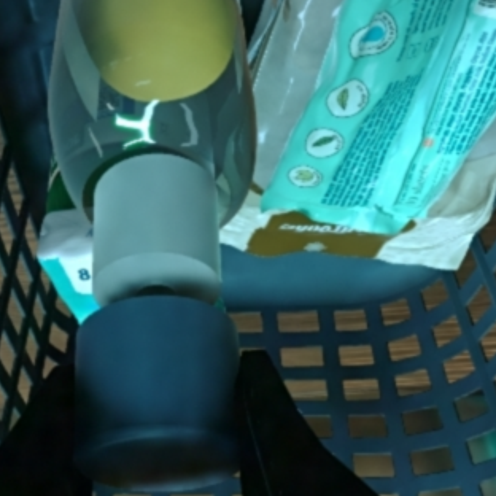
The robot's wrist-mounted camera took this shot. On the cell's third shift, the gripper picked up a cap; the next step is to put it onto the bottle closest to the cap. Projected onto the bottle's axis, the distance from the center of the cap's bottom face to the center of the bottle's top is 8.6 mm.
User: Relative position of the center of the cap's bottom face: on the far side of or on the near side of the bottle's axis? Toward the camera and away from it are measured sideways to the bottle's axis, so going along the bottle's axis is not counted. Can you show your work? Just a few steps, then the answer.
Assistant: Leading end at x=156, y=341, bottle at x=156, y=296
Gap along the axis ≈ 8.6 mm
Pushed straight on, it lands at x=156, y=304
Its miss has a component of 8.6 px to the far side
Scale that way ≈ 2.67 px/mm
Offset = 8.6 / 2.67 = 3.2 mm
Answer: far side
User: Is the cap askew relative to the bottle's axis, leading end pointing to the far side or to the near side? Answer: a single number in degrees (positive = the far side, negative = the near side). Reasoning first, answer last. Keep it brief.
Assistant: If it were straight, the cap would be seen about 61° from end-on
It's seen about 60° from end-on
Its tail end leans 61 - 60 = 1° to the near side, so its leading end points to the far side
Answer: +1
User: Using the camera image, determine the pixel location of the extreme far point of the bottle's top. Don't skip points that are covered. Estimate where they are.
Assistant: x=156, y=329
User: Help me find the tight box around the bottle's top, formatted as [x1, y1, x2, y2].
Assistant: [91, 256, 222, 328]
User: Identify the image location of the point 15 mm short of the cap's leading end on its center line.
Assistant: x=158, y=410
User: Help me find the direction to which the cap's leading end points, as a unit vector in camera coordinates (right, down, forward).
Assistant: [0.00, -0.87, 0.50]
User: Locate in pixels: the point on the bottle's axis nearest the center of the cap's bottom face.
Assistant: x=156, y=333
